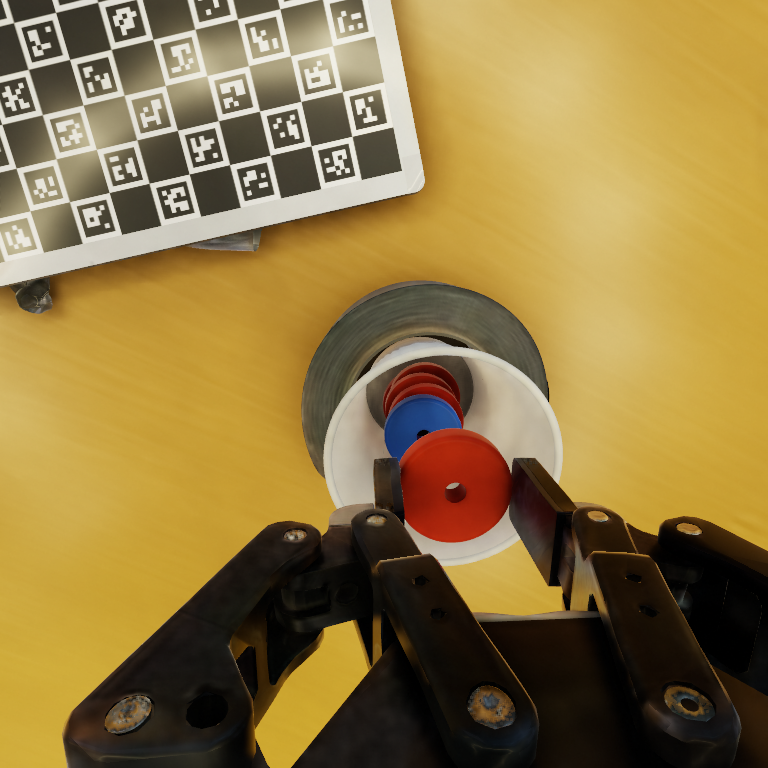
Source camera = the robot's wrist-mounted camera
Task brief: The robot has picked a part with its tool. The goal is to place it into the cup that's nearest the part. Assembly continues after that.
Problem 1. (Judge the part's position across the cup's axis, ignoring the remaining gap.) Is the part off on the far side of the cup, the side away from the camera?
No
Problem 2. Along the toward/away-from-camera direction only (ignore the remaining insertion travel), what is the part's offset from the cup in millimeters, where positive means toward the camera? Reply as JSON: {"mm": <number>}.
{"mm": 4.6}
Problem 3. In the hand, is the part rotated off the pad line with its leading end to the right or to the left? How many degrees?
0°
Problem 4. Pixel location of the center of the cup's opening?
[443, 464]
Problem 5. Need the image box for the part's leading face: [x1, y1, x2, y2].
[394, 426, 505, 528]
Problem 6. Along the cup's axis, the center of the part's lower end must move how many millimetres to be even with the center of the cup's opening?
22.3 mm
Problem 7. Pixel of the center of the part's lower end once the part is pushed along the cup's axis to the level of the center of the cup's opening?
[441, 453]
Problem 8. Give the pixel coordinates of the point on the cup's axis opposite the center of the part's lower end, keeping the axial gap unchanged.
[452, 491]
